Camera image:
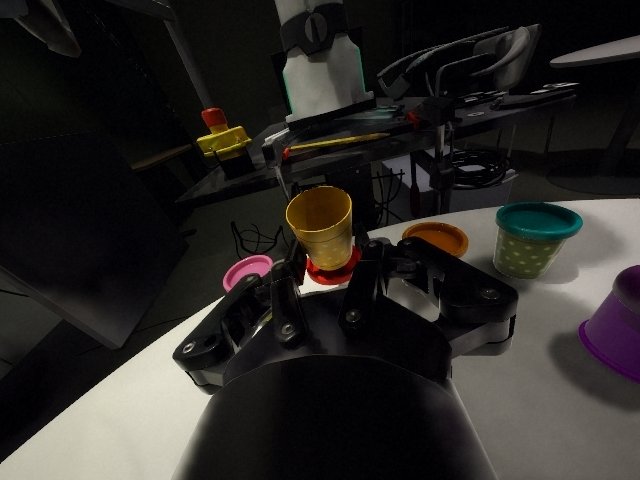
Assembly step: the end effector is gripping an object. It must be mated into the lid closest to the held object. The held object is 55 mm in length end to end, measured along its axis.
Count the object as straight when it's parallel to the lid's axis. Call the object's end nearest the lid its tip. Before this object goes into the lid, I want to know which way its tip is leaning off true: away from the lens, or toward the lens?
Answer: Away from the lens
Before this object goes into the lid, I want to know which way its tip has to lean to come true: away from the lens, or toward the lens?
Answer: Toward the lens
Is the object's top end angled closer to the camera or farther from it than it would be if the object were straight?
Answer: It's angled closer to the camera.
